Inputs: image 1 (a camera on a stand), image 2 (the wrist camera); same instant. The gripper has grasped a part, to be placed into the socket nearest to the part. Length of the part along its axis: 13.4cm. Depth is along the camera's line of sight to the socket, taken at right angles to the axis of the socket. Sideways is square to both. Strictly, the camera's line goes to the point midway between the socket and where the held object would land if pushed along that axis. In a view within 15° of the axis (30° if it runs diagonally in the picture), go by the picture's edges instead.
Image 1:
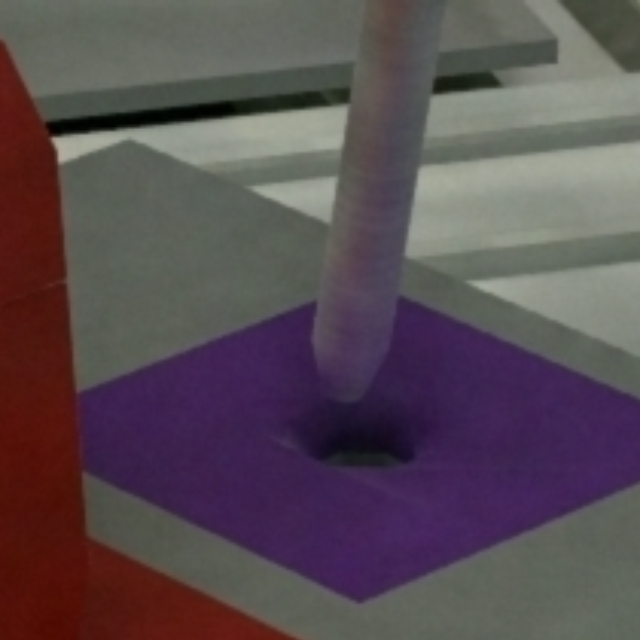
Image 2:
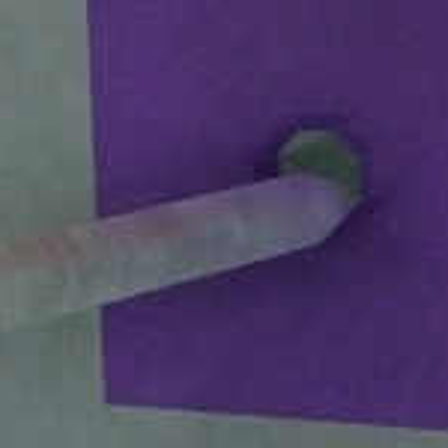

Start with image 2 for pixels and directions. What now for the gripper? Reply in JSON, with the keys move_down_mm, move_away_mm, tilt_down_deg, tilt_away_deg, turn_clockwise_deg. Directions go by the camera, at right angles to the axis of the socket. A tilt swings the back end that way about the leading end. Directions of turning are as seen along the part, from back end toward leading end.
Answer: {"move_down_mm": -2.0, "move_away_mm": 2.3, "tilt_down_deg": 6, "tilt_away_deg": -10, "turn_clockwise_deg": 0}
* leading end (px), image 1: (342, 394)
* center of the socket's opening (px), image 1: (363, 433)
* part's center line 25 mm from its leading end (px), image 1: (395, 65)
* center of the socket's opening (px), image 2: (306, 183)
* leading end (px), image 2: (336, 201)
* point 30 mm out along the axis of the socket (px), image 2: (109, 267)
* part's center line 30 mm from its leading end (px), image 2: (61, 271)
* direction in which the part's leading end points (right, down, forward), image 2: [0.60, -0.01, 0.80]
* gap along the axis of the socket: 0.0015 m
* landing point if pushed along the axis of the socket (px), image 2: (345, 197)
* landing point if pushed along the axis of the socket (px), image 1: (342, 415)
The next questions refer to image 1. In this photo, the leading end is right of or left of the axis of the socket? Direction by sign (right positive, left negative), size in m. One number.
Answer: -0.0014
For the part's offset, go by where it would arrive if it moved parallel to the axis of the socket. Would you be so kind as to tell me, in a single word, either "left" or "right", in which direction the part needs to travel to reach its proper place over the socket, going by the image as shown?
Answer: right
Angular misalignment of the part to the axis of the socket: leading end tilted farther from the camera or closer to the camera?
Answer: farther
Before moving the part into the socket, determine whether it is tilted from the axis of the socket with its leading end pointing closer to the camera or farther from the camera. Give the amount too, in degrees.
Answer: farther, 9°
